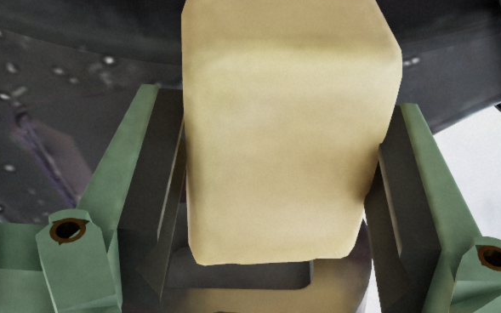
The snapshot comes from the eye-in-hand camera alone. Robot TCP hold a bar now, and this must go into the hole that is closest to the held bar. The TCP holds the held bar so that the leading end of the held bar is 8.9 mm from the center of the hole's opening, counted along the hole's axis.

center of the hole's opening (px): (234, 243)
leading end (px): (267, 226)
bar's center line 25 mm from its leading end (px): (274, 167)
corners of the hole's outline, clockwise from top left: (165, 202), (311, 204), (314, 290), (147, 287)
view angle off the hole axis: 38°
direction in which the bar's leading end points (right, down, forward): [-0.08, 0.75, 0.66]
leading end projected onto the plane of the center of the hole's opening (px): (267, 245)
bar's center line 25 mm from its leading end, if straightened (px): (265, 165)
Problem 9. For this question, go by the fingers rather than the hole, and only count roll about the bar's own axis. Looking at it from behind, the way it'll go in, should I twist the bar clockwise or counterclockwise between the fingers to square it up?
clockwise
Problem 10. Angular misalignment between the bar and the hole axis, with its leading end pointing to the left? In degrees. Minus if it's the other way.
6
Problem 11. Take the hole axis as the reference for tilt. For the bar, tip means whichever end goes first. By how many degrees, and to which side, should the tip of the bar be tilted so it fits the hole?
6° to the right
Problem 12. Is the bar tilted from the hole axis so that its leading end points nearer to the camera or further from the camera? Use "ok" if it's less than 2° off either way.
ok
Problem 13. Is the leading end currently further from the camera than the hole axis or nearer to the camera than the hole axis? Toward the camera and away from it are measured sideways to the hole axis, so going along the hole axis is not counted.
nearer
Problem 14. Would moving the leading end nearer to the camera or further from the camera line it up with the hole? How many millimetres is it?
further, 1.4 mm
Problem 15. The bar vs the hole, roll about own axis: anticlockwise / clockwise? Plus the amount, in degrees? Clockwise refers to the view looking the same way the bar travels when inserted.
anticlockwise, 9°
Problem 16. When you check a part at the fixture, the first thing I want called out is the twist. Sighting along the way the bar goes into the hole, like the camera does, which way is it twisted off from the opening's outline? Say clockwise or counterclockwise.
counterclockwise
